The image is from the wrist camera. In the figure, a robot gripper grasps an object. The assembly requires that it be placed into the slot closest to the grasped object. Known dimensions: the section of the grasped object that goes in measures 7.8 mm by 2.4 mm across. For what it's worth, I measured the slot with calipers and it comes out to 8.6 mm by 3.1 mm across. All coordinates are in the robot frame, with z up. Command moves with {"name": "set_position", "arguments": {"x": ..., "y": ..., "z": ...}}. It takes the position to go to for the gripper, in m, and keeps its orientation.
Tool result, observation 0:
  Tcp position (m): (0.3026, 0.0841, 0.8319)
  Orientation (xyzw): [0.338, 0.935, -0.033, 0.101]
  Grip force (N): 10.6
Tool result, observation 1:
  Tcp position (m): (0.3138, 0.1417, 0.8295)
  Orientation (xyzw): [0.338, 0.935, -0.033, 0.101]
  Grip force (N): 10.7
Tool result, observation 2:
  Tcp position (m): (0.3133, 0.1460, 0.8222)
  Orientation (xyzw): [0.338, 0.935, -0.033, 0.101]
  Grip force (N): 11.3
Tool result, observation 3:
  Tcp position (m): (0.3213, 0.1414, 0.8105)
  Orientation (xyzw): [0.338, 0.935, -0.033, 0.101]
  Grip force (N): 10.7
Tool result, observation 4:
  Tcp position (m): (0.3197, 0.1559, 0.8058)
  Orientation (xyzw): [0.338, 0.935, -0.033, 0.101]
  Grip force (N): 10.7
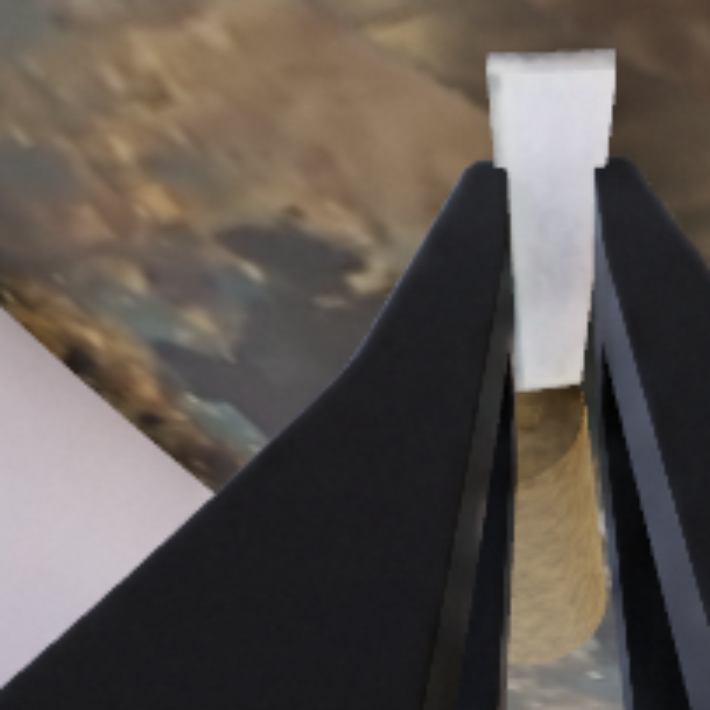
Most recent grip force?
10.7 N
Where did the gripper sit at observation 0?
(0.3026, 0.0841, 0.8319)
